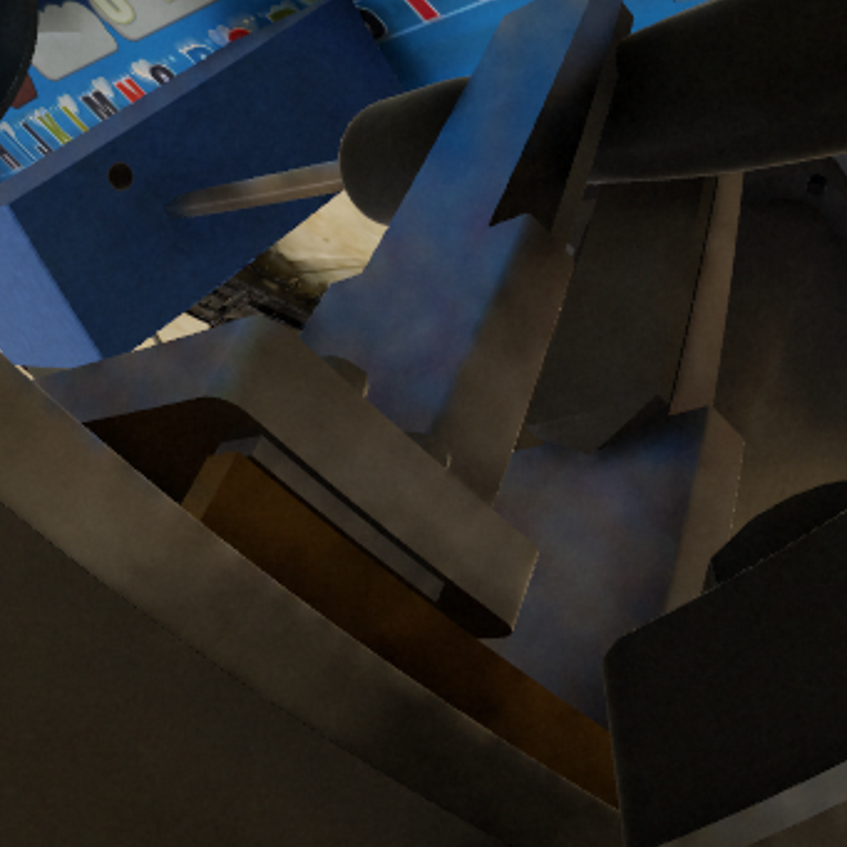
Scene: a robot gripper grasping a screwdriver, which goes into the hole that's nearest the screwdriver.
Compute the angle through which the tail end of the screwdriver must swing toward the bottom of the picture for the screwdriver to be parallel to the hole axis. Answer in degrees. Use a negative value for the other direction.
-1

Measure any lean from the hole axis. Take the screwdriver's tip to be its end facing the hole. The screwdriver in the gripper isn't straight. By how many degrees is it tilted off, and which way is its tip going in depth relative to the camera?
2°, tip away from the camera
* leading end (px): [165, 208]
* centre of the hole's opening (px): [120, 176]
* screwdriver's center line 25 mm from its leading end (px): [226, 198]
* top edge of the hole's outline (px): [117, 163]
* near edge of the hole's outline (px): [108, 179]
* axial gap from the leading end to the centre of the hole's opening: 16 mm
